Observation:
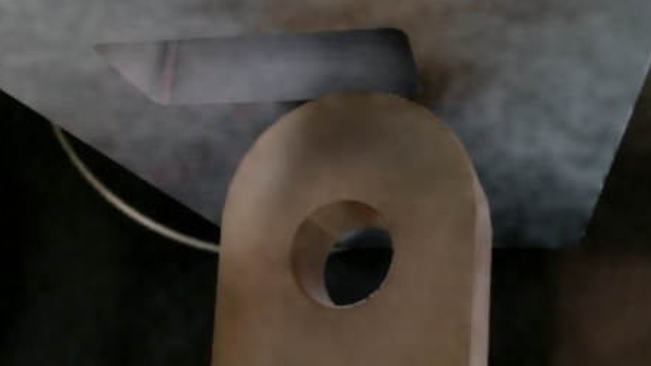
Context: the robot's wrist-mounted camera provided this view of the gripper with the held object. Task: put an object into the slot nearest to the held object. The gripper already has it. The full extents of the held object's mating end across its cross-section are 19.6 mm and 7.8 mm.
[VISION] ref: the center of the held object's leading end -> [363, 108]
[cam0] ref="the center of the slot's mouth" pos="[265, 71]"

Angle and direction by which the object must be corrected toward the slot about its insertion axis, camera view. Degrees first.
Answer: 5° clockwise

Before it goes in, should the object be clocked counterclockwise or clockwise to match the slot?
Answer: clockwise

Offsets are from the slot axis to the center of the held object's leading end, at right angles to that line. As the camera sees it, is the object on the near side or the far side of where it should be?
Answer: the far side

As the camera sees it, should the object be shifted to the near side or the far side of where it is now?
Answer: the near side

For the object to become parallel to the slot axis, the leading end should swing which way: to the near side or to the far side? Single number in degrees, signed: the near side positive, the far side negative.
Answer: 1

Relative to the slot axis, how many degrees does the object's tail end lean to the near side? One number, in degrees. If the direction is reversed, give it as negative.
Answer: 1

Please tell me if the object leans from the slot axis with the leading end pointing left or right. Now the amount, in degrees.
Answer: 0 degrees

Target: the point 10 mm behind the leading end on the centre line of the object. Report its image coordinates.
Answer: [357, 228]

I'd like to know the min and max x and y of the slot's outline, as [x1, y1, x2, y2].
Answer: [87, 26, 424, 105]

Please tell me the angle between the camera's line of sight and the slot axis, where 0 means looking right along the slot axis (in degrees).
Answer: 65

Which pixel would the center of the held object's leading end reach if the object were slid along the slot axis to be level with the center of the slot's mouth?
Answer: [364, 101]

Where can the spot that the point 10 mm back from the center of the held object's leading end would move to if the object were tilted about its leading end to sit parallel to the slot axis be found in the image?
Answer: [357, 228]
